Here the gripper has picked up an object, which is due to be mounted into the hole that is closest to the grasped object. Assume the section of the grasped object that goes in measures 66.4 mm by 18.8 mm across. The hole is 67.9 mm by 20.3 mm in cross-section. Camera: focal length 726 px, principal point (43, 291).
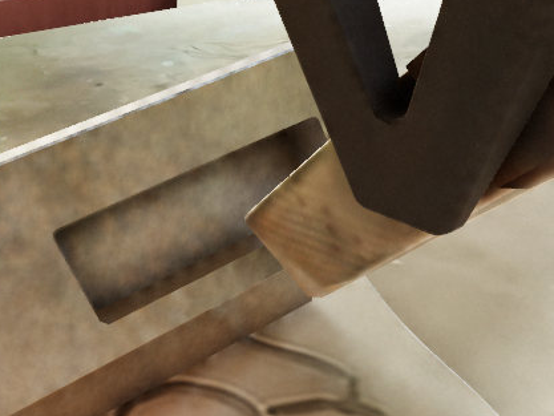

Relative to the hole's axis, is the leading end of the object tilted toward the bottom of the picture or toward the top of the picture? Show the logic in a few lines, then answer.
Leading end at (402, 199)
10 mm back along its center line: (441, 174)
If it were straight, that would be at (451, 198)
The difference has a component of 24.1 px toward the top of the picture
At about 5.8 px/mm, that's 24.1 / 5.8 = 4.2 mm
Its tail end leans asin(4.2 / 10) = 25° that way, so its leading end points toward the bottom of the picture
Final answer: down
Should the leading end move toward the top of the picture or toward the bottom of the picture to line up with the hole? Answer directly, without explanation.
down
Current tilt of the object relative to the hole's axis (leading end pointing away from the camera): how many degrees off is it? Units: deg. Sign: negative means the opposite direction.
+9
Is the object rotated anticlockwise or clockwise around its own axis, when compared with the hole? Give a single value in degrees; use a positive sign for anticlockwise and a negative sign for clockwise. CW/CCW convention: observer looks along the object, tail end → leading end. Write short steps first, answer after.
Across its leading end, its midline runs from (375, 157) to (430, 242)
Matched to the hole, that would run from (374, 158) to (431, 241)
So it's rolled about 2° clockwise
Final answer: -2
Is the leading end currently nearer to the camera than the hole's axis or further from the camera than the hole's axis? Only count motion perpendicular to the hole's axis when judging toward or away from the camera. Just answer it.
further
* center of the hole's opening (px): (216, 214)
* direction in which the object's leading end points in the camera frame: [-0.23, 0.32, 0.92]
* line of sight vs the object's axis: 47°
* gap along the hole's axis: 18.5 mm
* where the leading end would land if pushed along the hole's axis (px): (327, 201)
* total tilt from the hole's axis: 26°
